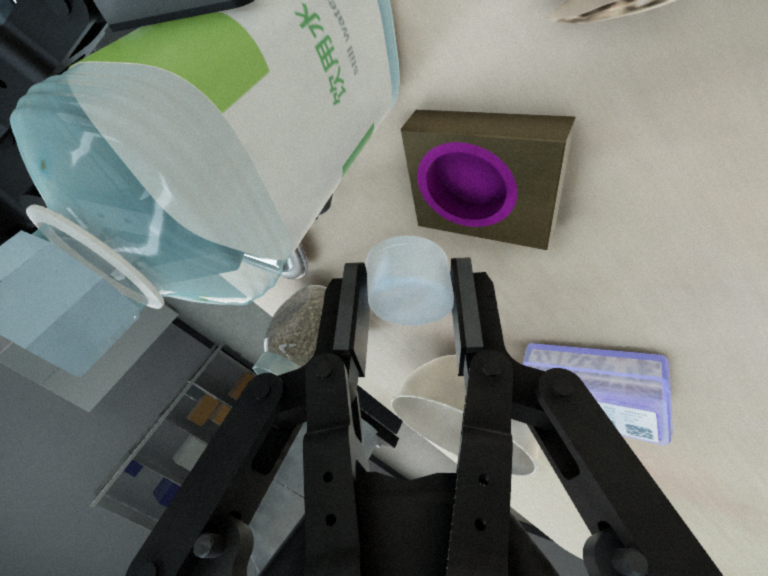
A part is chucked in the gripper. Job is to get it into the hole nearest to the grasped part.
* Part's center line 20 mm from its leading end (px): (406, 305)
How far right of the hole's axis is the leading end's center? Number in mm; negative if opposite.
-5.2
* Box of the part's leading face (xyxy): [366, 235, 447, 287]
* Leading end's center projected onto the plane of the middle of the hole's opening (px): (446, 195)
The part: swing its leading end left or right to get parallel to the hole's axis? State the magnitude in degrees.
Right, 23°
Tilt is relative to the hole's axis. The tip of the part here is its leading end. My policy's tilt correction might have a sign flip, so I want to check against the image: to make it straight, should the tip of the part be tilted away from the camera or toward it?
The tip should be tilted toward the camera.
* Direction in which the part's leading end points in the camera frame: [0.04, -0.81, 0.59]
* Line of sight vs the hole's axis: 42°
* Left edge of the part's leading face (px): (367, 254)
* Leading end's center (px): (406, 263)
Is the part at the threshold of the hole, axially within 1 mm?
No
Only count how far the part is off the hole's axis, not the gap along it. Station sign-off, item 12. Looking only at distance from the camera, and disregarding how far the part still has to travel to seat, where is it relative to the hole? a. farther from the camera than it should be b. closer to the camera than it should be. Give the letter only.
a
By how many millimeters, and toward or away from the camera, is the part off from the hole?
8.8 mm away from the camera.
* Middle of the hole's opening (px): (464, 188)
